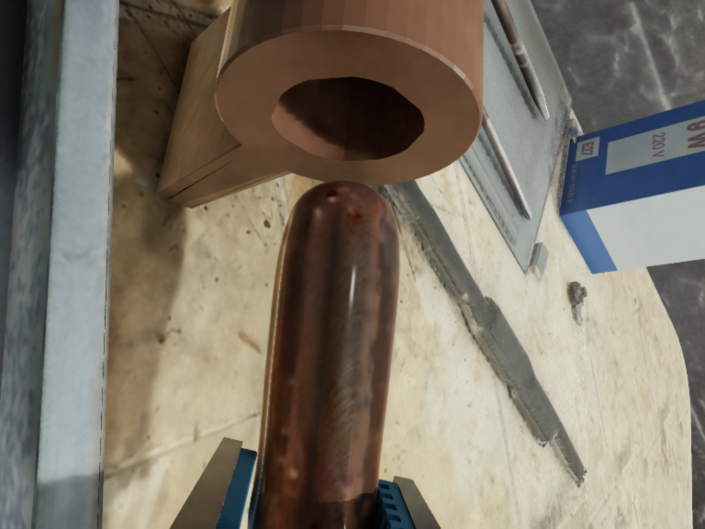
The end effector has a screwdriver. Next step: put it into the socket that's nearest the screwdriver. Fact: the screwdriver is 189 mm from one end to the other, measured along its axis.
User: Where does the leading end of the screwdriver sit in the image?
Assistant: x=345, y=189
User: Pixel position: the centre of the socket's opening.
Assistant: x=347, y=124
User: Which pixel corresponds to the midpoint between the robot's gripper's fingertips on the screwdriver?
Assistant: x=308, y=505
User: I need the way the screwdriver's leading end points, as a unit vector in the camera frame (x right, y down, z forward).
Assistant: [0.09, -0.94, 0.32]
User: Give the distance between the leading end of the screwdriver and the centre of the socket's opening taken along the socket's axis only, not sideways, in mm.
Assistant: 6.0
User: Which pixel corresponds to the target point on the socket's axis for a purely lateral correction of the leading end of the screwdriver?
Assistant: x=344, y=151
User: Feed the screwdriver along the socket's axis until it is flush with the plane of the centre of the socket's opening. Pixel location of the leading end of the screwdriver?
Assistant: x=348, y=164
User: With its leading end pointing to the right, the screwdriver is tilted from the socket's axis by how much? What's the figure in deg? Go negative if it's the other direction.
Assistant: 0.0
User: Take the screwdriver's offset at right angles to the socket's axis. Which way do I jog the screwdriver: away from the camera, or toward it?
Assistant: toward
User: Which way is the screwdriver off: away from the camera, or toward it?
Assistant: away
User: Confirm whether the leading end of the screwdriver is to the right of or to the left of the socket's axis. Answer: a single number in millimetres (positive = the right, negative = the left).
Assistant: 1.1
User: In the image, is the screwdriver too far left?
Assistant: No
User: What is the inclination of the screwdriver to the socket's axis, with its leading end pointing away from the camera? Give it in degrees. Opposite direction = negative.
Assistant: -0.7
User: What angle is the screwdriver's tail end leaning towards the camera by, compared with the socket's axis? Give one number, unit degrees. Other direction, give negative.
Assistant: -0.7
